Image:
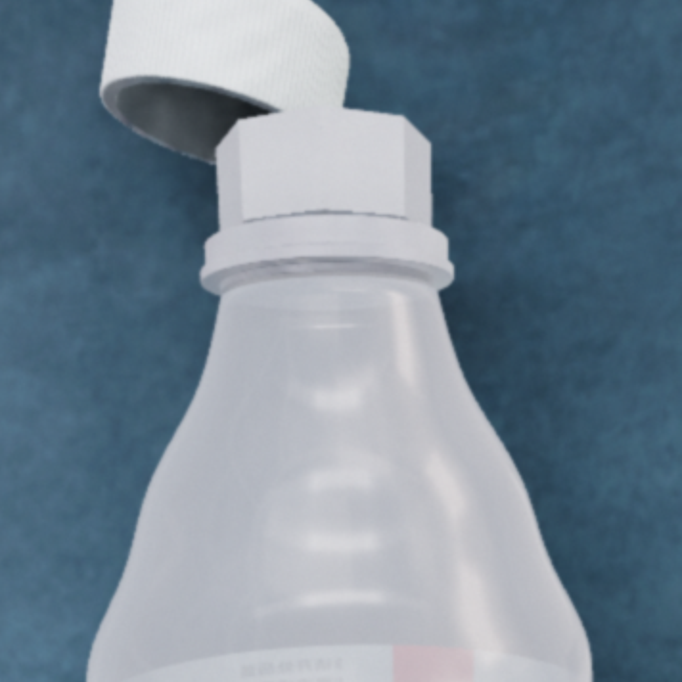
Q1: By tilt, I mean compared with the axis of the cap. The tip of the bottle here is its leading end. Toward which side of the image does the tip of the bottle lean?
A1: Left
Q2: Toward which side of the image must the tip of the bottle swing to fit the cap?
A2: Right
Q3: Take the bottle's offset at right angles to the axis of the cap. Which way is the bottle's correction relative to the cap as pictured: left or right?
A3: Left
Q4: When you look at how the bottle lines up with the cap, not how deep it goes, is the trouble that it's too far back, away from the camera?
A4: No
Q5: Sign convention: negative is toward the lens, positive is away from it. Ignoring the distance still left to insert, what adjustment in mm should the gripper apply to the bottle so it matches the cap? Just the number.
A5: 15.2
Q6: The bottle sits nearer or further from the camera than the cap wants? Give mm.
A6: Nearer, 15.2 mm.
